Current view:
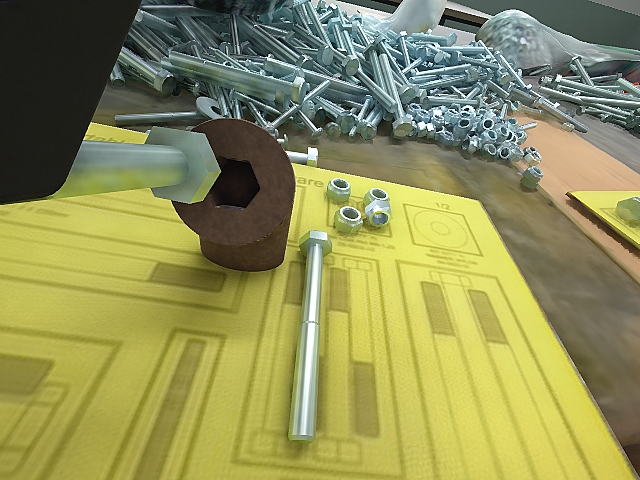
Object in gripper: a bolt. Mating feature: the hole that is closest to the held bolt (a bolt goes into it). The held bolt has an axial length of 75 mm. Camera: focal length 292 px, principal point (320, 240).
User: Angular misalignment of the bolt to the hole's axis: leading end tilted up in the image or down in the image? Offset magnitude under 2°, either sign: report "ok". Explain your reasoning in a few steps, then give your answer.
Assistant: Leading end at (189, 165)
20 mm back along its center line: (99, 167)
If it were straight, that would be at (134, 154)
The difference has a component of 12.6 px down in the image
At about 7.63 px/mm, that's 12.6 / 7.63 = 1.7 mm
Its rear end leans asin(1.7 / 20) = 5° that way, so its leading end points up in the image
Answer: Up
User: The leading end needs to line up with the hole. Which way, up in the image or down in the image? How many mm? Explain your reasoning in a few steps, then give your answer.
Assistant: Leading end at (189, 165), hole at (231, 184)
Gap along the axis ≈ 22.3 mm
Pushed straight in, it lands at (219, 171)
Its miss has a component of 12.9 px up in the image
Scale that way ≈ 3.67 px/mm
Offset = 12.9 / 3.67 = 3.5 mm
Answer: Down, 3.5 mm
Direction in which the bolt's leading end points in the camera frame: [0.20, -0.26, 0.95]
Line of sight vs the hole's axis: 13°
